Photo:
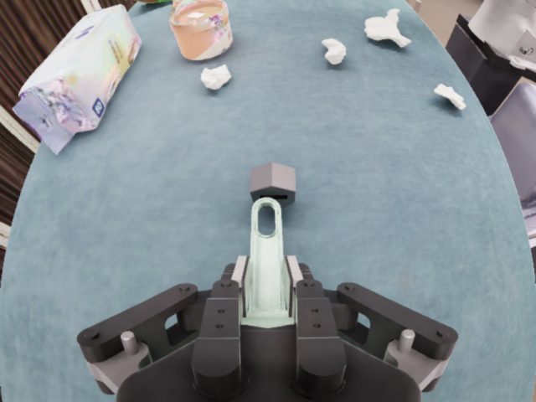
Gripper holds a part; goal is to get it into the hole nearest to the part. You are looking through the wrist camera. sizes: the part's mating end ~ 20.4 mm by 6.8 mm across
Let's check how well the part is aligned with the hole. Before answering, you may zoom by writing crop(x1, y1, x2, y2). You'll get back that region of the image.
crop(190, 170, 320, 300)
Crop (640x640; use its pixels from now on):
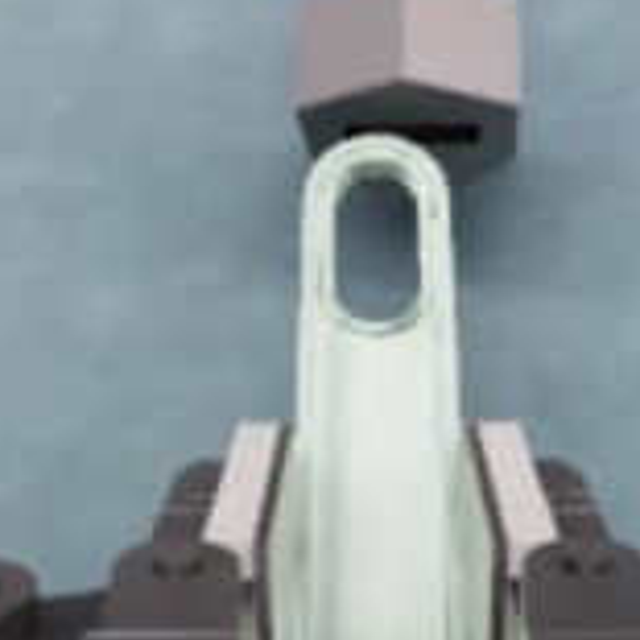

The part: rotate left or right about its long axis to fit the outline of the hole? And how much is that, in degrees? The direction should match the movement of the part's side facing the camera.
4° left

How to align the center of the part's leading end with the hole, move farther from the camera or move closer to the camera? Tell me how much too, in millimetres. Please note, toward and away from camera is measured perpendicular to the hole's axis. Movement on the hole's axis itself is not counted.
5.7 mm farther

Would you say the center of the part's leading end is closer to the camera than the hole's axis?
yes

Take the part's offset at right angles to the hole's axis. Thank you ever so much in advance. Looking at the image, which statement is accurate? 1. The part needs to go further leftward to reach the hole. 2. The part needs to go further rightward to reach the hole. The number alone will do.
2

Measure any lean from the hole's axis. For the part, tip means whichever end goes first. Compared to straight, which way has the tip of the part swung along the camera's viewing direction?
Away from the camera

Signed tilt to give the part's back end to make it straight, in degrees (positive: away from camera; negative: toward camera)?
+6°
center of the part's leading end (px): [376, 143]
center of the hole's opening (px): [409, 134]
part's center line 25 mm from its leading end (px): [377, 302]
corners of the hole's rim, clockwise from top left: [338, 125], [479, 123], [479, 143], [343, 145]
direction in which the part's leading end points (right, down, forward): [-0.01, -0.88, 0.48]
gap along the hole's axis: 3.9 mm
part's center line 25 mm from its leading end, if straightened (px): [373, 308]
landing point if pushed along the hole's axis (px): [376, 118]
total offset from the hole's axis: 7.6 mm
